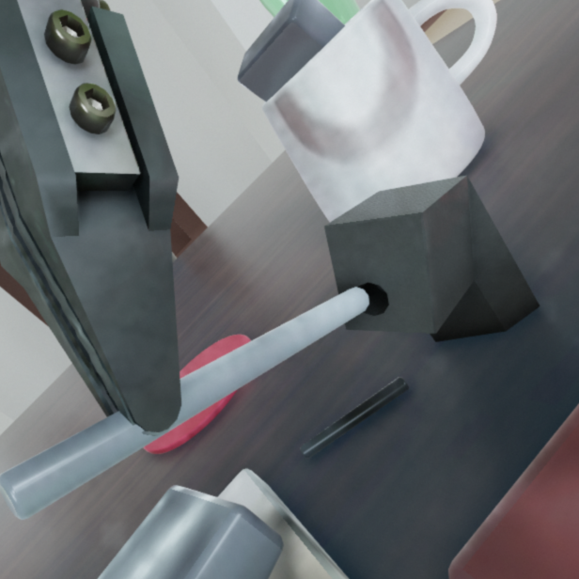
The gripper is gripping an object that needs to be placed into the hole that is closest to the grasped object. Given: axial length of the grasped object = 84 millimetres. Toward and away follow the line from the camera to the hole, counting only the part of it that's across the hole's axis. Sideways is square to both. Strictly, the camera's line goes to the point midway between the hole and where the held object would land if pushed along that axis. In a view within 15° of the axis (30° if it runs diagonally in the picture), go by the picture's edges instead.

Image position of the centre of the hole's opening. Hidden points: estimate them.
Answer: [371, 299]
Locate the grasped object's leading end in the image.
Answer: [358, 298]
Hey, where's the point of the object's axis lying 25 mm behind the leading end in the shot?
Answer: [297, 333]
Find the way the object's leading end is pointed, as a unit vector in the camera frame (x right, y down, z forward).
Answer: [0.67, -0.38, 0.64]
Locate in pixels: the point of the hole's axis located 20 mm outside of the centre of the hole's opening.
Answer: [331, 337]
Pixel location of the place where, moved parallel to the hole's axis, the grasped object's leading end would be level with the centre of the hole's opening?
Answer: [362, 295]
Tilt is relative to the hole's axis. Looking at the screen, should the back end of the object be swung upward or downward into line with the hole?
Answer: downward
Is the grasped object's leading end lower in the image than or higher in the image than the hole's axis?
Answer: Higher
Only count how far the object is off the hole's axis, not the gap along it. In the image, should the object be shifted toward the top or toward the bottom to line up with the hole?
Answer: Toward the bottom
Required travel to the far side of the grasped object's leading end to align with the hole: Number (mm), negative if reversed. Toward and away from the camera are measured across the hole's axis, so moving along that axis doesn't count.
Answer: -1
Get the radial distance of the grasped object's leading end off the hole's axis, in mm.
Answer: 2 mm
